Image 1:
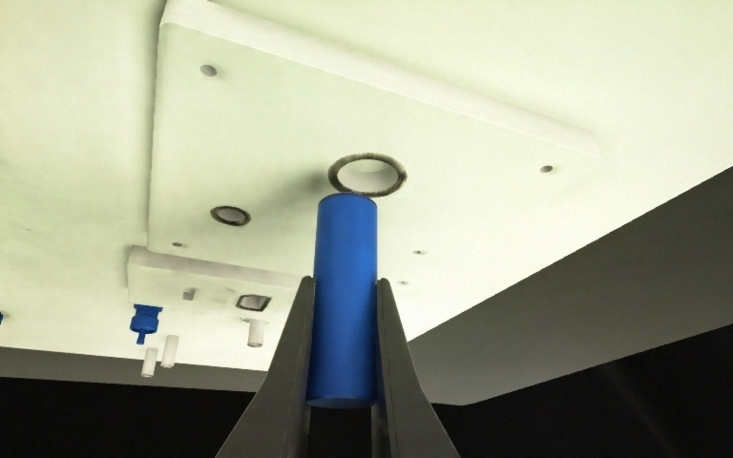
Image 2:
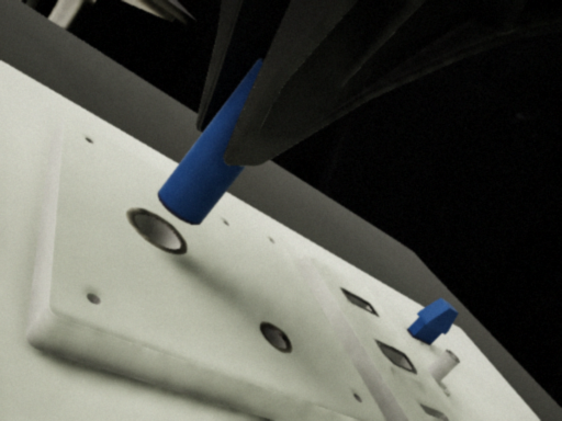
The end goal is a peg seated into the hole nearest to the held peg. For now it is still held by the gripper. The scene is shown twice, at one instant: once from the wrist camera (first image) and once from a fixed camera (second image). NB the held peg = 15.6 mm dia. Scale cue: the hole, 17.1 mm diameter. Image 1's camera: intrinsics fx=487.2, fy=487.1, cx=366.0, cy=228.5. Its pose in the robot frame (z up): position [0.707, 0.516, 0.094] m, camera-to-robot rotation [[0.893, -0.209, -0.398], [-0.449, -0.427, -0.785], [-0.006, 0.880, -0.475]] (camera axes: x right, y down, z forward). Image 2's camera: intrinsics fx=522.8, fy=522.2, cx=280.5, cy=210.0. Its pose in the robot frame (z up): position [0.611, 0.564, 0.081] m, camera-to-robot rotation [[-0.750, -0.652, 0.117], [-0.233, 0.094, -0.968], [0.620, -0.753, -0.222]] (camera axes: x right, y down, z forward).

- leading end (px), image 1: (347, 206)
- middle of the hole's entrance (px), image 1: (367, 177)
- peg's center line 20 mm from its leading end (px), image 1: (345, 277)
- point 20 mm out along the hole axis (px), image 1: (367, 240)
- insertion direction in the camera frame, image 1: [0.01, -0.88, 0.48]
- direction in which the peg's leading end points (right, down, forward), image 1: [0.01, -0.88, 0.47]
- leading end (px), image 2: (178, 208)
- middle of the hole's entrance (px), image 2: (158, 230)
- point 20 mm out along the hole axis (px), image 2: (195, 182)
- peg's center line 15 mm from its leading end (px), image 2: (208, 170)
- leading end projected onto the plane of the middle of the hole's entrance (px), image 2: (155, 239)
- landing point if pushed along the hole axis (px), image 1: (348, 168)

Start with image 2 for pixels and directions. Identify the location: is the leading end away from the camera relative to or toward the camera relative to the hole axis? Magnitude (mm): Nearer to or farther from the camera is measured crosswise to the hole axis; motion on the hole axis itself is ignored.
6.7 mm toward

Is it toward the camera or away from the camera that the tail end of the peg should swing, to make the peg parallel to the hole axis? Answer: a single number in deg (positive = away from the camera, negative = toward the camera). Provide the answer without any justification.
0

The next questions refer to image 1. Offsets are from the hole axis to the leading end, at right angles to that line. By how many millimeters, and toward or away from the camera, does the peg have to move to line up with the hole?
4.2 mm away from the camera.
